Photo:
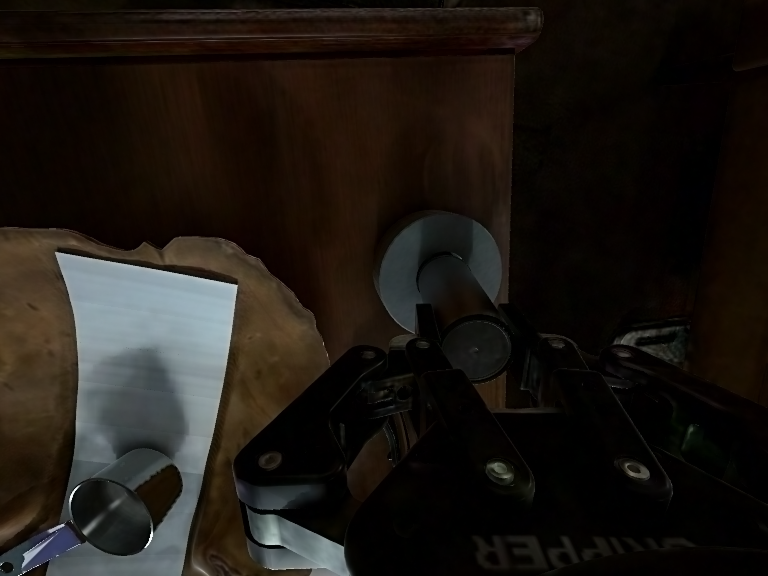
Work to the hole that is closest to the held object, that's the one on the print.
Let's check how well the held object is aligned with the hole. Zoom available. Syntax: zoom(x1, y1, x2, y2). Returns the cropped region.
zoom(380, 220, 560, 400)
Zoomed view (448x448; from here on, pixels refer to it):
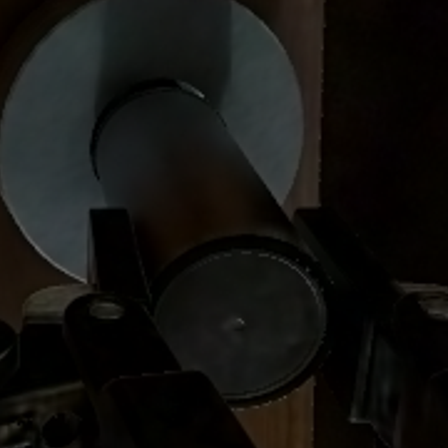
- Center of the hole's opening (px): (155, 145)
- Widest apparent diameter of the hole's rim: 136 px
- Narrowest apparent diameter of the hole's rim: 124 px
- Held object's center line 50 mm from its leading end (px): (201, 243)
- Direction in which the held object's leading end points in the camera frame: [0.00, -0.37, 0.93]
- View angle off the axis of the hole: 24 deg
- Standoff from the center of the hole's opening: 5.8 mm

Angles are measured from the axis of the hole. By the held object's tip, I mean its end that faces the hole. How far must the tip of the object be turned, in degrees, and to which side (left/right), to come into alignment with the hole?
10 degrees, left

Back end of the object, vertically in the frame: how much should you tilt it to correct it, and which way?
5°, up

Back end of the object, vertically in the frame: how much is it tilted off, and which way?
5°, down
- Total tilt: 11 deg
